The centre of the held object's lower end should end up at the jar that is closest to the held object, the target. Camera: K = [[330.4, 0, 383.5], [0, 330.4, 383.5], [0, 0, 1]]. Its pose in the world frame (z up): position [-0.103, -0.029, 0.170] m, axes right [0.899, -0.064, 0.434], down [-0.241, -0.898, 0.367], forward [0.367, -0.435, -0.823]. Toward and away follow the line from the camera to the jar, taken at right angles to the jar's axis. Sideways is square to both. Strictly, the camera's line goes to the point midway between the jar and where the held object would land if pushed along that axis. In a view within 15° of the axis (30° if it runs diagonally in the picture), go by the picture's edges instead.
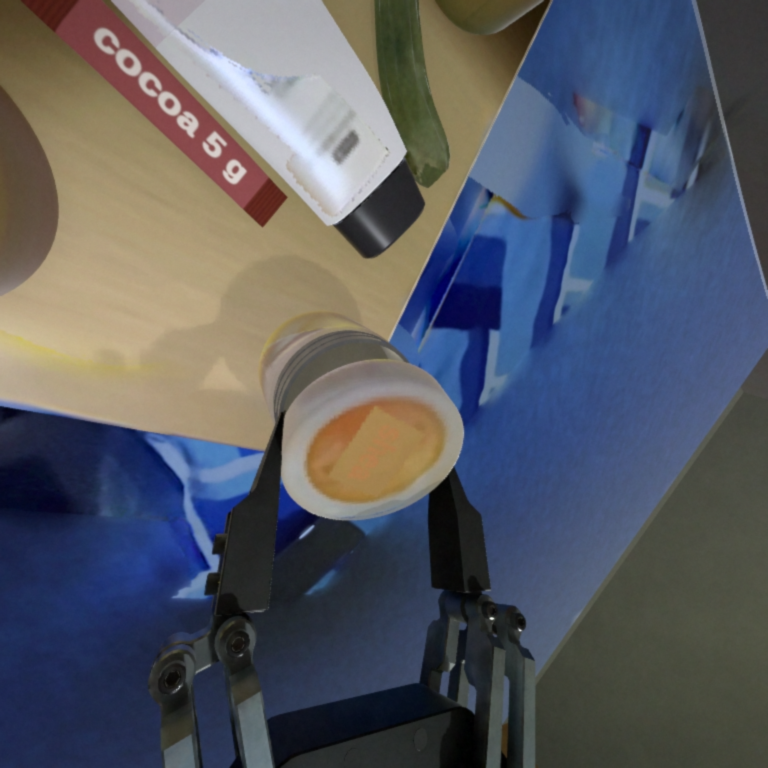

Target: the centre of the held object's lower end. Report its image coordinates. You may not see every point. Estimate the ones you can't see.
(368, 433)
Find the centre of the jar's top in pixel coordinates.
(355, 410)
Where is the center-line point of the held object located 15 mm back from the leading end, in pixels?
(378, 460)
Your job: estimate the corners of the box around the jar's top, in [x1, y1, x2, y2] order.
[279, 339, 417, 473]
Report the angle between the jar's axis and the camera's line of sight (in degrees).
34°
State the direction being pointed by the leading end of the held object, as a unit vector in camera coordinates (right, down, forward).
[-0.27, -0.54, 0.80]
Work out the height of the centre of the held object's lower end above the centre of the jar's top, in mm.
9.5 mm
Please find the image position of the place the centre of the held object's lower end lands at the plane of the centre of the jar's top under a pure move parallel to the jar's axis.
(360, 422)
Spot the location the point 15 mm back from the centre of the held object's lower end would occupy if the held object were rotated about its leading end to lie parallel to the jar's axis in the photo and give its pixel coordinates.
(385, 453)
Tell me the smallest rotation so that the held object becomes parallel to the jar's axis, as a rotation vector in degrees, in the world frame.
[-9, 11, 0]
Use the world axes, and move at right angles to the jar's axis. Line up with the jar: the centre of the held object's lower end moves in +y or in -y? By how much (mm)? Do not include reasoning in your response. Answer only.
+y, 6.5 mm
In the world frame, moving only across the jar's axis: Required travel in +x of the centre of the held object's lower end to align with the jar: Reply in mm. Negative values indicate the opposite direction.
-1.6
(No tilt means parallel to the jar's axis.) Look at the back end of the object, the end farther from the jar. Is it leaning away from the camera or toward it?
Away
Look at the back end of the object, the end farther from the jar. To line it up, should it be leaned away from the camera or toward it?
Toward it
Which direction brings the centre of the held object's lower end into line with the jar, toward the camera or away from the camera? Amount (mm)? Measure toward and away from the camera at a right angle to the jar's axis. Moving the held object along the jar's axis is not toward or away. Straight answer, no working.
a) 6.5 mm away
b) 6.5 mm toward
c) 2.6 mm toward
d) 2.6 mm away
b
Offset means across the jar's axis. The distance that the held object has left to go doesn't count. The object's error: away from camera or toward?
Away from the camera.
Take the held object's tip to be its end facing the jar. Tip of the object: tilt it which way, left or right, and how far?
14° to the left
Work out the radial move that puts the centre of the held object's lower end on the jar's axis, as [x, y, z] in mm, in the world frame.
[-1.6, 6.5, 0.0]
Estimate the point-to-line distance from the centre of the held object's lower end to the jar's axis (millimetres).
6.7 mm
